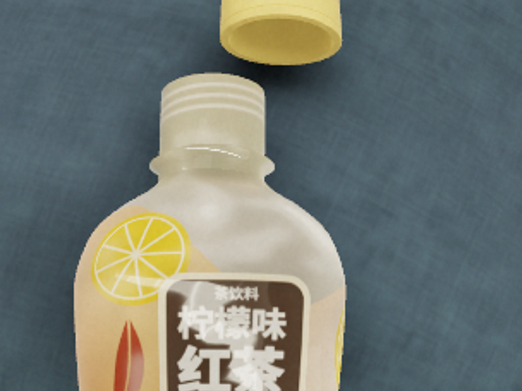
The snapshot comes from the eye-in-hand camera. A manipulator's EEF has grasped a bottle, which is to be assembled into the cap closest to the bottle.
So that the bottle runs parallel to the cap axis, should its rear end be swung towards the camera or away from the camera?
away
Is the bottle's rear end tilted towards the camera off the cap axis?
yes
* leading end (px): (213, 95)
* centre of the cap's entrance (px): (281, 42)
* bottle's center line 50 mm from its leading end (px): (210, 277)
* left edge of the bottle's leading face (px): (161, 97)
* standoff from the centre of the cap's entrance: 16.8 mm
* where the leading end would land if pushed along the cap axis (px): (214, 42)
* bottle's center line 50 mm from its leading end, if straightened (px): (210, 278)
